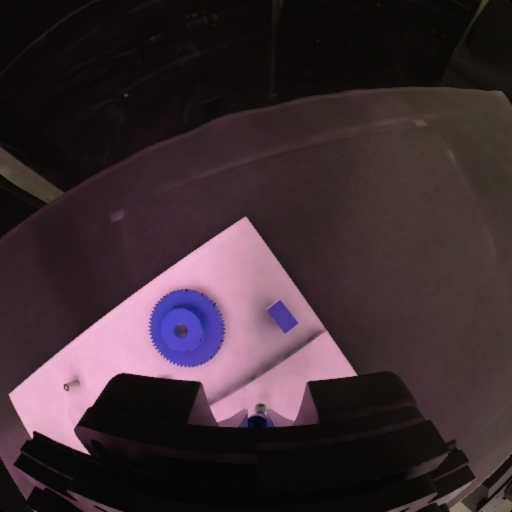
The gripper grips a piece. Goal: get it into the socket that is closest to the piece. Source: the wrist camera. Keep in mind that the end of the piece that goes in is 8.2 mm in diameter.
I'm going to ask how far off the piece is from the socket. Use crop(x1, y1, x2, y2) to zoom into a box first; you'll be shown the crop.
crop(200, 390, 300, 490)
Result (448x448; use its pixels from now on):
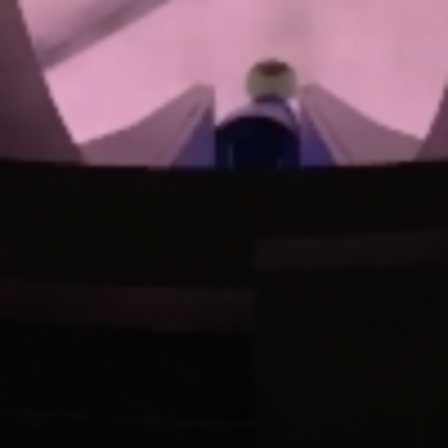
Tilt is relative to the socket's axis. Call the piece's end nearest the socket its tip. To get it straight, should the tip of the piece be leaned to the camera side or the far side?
Lean it 15° to the camera side.
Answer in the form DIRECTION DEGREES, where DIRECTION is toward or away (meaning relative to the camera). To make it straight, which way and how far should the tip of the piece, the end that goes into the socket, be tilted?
toward 15
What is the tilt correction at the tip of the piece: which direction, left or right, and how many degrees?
Left, 4°
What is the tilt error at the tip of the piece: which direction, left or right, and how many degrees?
Right, 4°
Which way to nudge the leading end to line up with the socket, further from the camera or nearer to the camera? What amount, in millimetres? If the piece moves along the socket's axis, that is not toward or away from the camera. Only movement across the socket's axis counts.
3 mm further
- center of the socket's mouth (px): (271, 83)
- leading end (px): (268, 118)
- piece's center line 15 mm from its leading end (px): (261, 138)
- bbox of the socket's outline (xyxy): [245, 61, 298, 106]
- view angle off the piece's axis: 13°
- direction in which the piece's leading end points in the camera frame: [0.09, 0.42, 0.90]
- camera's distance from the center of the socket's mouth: 20.2 cm
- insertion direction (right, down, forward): [0.01, 0.18, 0.98]
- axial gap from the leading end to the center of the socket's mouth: 20 mm
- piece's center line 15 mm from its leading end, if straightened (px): (269, 162)
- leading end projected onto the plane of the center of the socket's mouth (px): (268, 70)
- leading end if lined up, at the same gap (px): (272, 133)
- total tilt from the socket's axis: 15°
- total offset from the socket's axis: 3 mm
